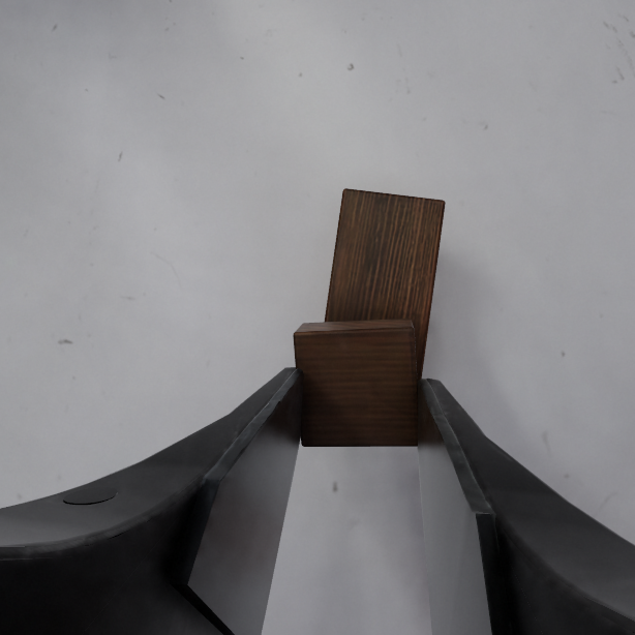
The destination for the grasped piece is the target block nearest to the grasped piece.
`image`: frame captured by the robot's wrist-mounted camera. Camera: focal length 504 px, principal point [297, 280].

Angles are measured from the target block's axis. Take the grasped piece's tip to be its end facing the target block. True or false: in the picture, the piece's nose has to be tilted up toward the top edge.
False
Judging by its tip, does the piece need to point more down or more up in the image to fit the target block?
down
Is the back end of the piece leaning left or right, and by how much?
Left, 3.6°
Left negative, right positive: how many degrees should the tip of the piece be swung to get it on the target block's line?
-3.6°
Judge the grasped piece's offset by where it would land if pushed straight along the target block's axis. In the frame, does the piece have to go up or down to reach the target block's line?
It has to go up in the frame.
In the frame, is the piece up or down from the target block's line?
It's down from the line in the frame.
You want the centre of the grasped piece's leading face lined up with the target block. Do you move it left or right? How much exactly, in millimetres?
right, 6.3 mm
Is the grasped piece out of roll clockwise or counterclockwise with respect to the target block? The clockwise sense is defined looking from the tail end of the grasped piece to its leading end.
counterclockwise
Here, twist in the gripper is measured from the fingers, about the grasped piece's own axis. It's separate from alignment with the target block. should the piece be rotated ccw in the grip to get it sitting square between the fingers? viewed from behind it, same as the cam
no
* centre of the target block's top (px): [380, 295]
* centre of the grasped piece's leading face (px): [358, 373]
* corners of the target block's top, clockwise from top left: [342, 186], [447, 199], [418, 408], [313, 391]
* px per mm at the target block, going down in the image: 3.5
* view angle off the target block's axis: 3.4°
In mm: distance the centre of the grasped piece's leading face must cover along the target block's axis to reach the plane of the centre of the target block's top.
Hard to tell when looking along the axis: probably 3 to 19 mm. A side view would help.
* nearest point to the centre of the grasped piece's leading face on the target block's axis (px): [381, 295]
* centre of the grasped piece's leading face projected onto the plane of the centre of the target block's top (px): [358, 370]
